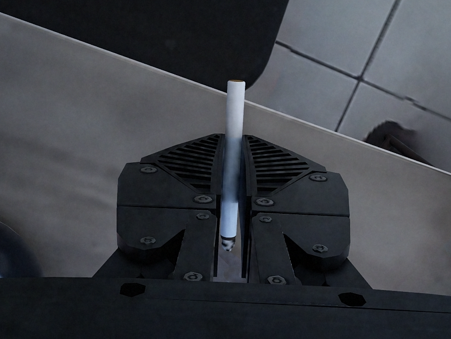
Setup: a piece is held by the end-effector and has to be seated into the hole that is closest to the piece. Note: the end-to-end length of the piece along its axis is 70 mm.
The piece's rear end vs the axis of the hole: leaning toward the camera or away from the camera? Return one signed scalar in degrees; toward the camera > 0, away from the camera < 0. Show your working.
If it were straight, the piece would be seen about 67° from end-on
It's seen about 63° from end-on
Its rear end leans 67 - 63 = 4° toward the camera, so its leading end points away from the camera
So: 4
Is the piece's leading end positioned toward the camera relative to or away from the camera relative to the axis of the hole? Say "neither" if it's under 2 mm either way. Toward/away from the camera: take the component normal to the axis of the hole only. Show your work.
Leading end at (227, 250), hole at (251, 275)
Gap along the axis ≈ 9.3 mm
Pushed straight in, it lands at (226, 270)
Its miss has a component of 3.0 px away from the camera
Scale that way ≈ 1.05 px/mm
Offset = 3.0 / 1.05 = 2.9 mm
So: Away
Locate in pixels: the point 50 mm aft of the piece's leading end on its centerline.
(233, 133)
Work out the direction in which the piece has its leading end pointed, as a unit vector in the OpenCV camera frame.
[-0.05, 0.95, 0.31]
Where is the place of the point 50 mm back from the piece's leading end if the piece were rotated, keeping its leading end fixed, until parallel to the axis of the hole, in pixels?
(233, 131)
